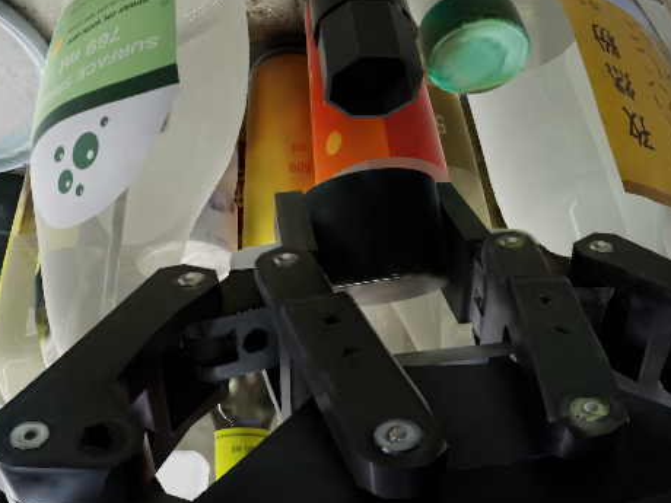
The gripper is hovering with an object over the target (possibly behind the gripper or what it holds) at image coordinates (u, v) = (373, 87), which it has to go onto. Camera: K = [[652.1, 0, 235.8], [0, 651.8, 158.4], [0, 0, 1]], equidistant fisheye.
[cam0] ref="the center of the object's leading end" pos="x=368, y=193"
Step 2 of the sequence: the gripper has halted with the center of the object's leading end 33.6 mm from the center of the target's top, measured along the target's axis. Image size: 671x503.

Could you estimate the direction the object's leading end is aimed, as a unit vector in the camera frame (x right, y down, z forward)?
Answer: [-0.06, -0.92, 0.39]
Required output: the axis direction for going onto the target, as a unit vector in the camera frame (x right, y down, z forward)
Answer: [0.00, -0.81, 0.58]
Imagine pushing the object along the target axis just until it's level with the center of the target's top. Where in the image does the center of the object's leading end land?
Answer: x=353, y=91
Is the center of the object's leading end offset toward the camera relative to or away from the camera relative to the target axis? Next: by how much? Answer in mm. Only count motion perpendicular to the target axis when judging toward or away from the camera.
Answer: 0 mm
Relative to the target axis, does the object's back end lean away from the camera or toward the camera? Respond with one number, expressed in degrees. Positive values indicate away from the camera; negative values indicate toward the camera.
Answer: 13
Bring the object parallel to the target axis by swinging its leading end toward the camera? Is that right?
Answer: No
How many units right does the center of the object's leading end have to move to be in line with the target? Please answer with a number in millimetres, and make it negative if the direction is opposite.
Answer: 6
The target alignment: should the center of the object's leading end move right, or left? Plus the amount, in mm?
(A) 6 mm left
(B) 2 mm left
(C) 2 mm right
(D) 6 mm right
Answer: D
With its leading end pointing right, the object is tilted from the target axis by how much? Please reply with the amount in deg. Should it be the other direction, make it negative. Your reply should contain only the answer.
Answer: 0
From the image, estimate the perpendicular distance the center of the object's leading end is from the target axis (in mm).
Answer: 6 mm
